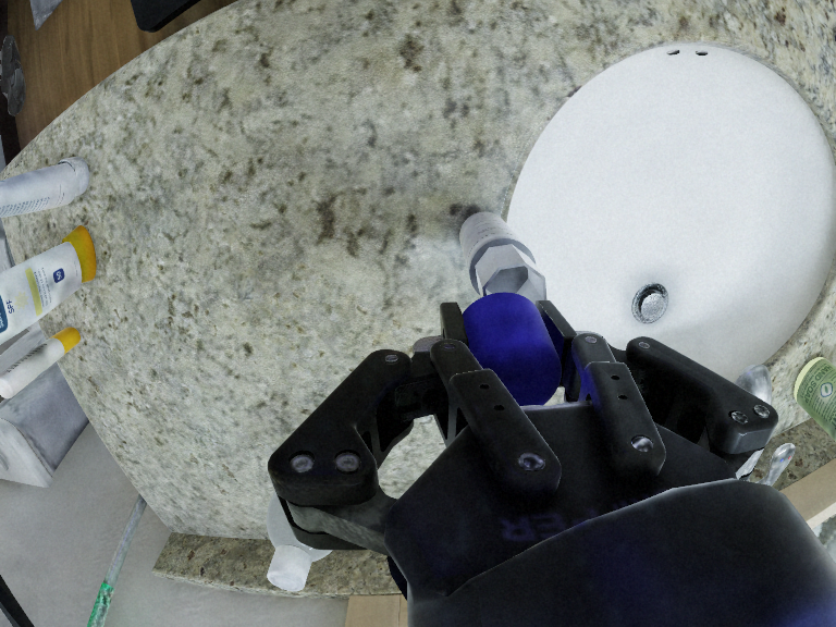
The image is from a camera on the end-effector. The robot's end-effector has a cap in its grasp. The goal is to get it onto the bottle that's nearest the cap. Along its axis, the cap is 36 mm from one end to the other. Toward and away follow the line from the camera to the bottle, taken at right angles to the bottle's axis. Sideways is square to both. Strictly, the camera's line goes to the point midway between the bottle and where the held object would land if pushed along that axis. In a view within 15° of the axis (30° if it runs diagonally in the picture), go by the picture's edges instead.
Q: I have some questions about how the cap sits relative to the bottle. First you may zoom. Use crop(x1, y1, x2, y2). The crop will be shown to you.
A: crop(420, 270, 620, 470)
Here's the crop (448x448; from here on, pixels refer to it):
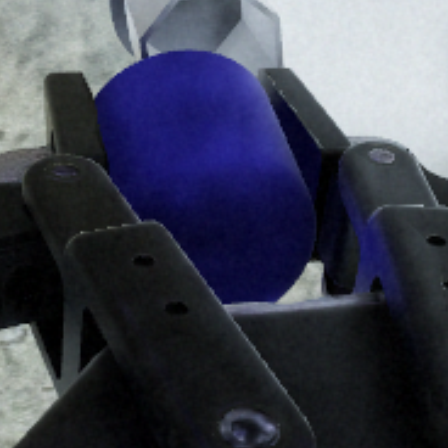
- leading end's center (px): (177, 134)
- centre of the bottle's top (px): (213, 57)
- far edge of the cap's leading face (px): (208, 200)
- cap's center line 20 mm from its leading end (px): (198, 204)
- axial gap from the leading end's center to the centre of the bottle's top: 14.5 mm
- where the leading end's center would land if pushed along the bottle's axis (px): (166, 102)

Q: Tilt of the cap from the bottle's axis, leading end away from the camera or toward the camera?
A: toward

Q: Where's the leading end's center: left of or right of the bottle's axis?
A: left

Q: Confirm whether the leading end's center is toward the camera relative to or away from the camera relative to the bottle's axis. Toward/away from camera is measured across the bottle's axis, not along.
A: away
